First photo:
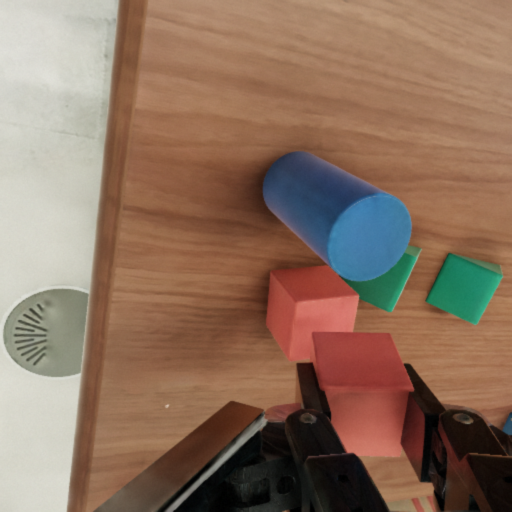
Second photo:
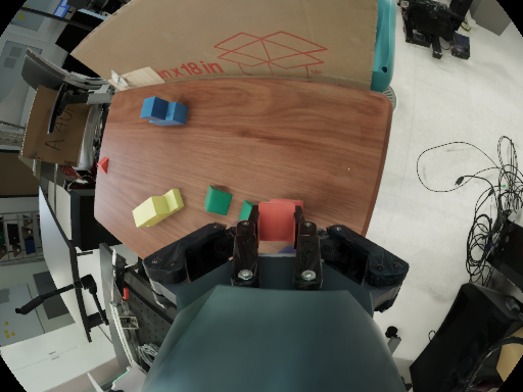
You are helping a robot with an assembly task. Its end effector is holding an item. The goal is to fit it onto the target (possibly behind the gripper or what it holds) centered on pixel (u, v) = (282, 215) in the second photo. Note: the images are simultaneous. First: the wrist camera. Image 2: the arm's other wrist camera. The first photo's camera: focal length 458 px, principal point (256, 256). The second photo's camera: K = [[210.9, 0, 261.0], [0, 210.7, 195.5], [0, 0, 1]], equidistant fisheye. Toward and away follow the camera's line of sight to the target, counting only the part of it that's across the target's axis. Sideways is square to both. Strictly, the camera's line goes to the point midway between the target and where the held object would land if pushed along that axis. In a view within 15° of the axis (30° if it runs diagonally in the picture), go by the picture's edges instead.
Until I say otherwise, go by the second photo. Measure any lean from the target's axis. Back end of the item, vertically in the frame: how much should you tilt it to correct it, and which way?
7.4°, up

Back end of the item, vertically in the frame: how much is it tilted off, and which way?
7.4°, down

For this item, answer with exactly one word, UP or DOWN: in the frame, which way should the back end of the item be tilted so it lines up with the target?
UP

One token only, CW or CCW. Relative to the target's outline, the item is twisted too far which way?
CCW

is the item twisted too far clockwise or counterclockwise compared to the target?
counterclockwise

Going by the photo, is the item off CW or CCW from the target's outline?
It's off 3.5° CCW.

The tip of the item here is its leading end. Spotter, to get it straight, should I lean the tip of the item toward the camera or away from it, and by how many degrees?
Toward the camera, 18.0°

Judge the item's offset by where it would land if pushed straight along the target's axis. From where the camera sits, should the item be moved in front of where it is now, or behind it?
behind
